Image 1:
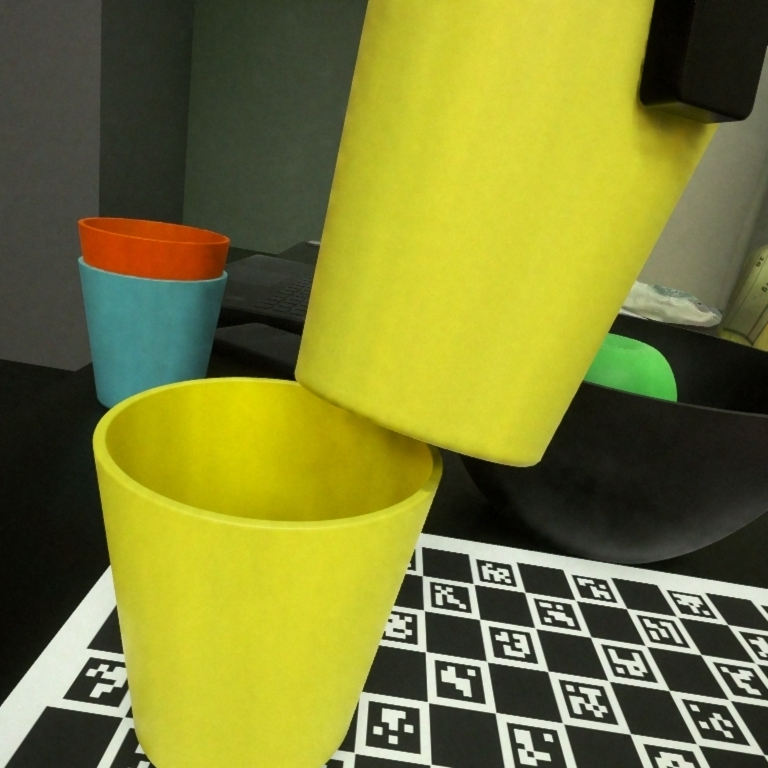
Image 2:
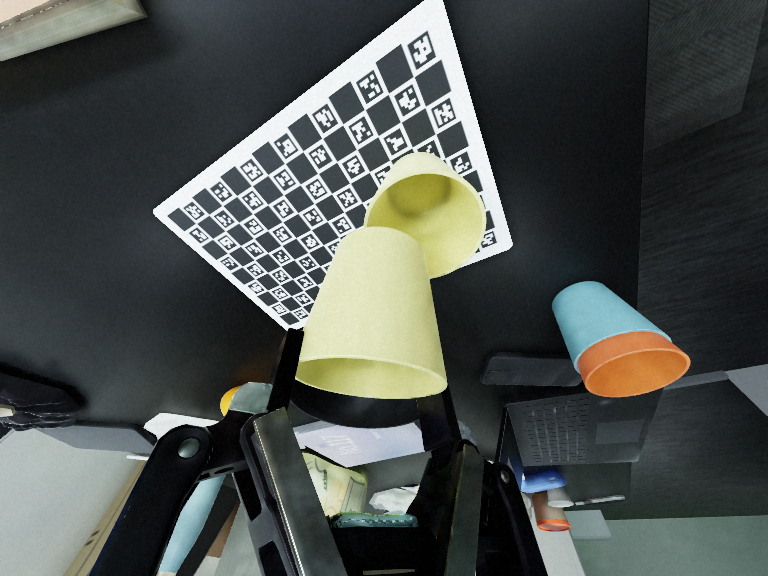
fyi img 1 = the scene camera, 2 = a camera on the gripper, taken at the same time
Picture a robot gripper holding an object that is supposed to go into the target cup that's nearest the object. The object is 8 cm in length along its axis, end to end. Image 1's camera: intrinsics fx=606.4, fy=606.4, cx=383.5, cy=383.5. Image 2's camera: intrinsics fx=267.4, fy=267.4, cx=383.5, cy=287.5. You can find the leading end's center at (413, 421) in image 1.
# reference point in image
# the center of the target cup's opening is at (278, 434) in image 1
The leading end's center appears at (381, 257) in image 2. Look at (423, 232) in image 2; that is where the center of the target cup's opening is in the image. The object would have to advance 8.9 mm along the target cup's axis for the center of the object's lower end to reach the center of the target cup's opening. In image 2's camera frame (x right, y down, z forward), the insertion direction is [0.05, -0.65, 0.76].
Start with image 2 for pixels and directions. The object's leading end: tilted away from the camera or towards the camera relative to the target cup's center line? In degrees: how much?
17° towards
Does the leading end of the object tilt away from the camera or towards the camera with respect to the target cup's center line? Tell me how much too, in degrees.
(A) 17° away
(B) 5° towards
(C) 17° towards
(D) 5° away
C
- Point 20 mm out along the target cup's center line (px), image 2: (425, 249)
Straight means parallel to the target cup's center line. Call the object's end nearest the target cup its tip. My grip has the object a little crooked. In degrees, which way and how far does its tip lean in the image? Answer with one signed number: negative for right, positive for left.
-3°
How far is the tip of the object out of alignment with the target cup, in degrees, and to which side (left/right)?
3 degrees, right
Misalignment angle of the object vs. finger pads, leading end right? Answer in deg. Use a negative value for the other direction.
0
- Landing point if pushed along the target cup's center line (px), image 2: (382, 249)
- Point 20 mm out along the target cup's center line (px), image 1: (287, 352)
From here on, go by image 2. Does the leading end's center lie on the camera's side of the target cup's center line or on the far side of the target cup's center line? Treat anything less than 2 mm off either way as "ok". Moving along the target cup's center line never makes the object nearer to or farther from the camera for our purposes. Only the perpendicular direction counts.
Far side
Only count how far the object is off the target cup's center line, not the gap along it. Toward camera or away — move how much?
12.9 mm toward the camera.
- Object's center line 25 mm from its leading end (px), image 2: (377, 289)
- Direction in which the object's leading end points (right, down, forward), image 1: [-0.33, 0.94, 0.07]
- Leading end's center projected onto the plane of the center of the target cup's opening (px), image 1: (406, 456)
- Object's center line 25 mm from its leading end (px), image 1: (450, 317)
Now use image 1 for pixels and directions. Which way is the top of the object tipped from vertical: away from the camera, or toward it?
away
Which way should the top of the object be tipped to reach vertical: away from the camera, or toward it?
toward
